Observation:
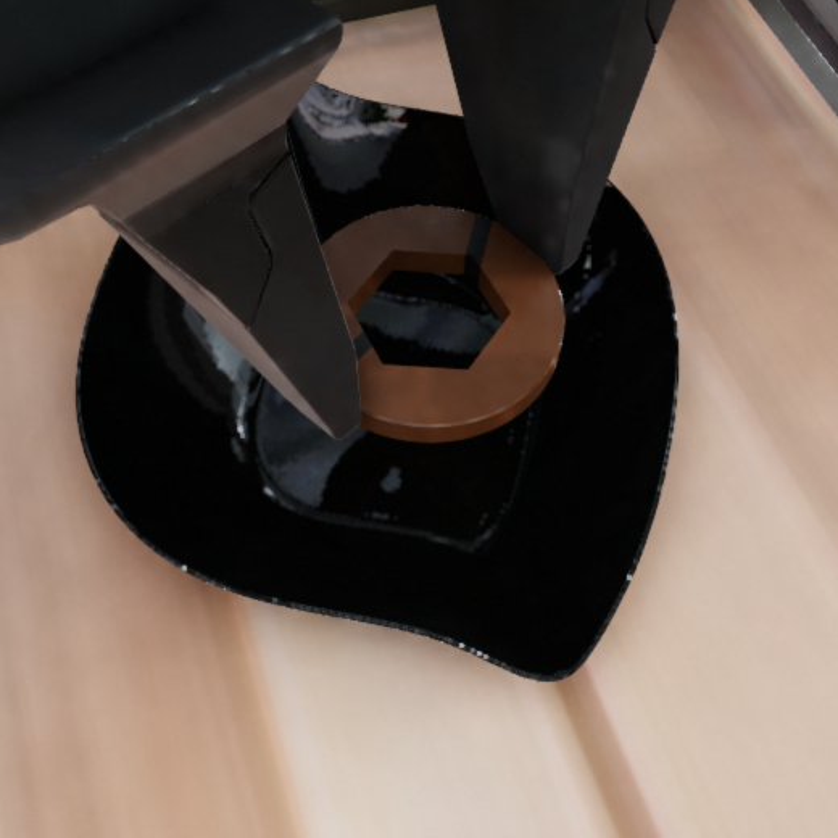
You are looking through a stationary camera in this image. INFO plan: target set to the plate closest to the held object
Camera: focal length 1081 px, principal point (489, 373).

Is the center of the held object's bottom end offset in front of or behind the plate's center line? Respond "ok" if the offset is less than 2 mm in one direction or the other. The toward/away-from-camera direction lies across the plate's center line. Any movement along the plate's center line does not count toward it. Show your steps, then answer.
Bottom at (428, 327), plate at (388, 323)
Gap along the axis ≈ 6.6 mm
Pushed straight in, it lands at (427, 354)
Its miss has a component of 30.4 px toward the viewer
Scale that way ≈ 5.67 px/mm
Offset = 30.4 / 5.67 = 5.4 mm
=> In front
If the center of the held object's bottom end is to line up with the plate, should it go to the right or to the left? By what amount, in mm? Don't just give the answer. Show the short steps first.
Bottom at (428, 327), plate at (388, 323)
Gap along the axis ≈ 6.6 mm
Pushed straight in, it lands at (427, 354)
Its miss has a component of 39.5 px to the right
Scale that way ≈ 6.91 px/mm
Offset = 39.5 / 6.91 = 5.7 mm
=> Left, 5.7 mm
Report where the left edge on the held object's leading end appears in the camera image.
(293, 325)
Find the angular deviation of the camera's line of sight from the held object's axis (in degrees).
35°
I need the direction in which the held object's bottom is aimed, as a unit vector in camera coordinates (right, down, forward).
[-0.08, 0.54, 0.84]
